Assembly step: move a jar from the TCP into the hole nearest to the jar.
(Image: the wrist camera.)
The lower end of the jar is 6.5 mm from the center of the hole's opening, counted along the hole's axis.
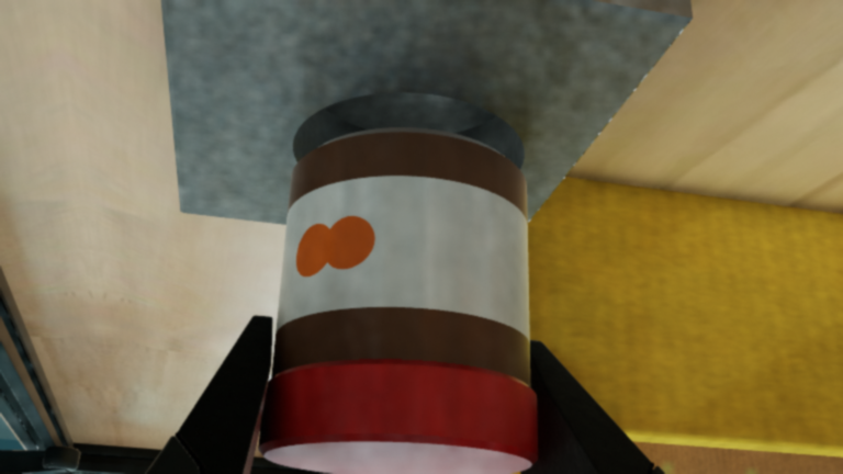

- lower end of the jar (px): [409, 180]
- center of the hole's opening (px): [408, 157]
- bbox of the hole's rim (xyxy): [292, 92, 524, 207]
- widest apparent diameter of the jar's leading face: 229 px
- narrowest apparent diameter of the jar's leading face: 101 px
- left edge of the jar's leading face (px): [295, 175]
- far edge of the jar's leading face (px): [407, 224]
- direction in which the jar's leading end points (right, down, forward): [0.03, -0.93, 0.38]
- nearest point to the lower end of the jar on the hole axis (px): [407, 187]

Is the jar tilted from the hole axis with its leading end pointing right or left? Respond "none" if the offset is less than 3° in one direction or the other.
none

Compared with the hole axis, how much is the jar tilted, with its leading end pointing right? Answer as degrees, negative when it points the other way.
0

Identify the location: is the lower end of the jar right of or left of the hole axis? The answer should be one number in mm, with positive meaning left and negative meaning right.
0

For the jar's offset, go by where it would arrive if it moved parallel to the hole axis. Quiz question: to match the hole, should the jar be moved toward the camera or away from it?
Away from it

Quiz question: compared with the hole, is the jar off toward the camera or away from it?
Toward it

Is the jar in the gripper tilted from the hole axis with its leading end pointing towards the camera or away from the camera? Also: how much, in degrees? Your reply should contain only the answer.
2° towards

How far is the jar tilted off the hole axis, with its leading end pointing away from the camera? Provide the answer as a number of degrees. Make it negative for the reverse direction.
-2
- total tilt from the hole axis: 2°
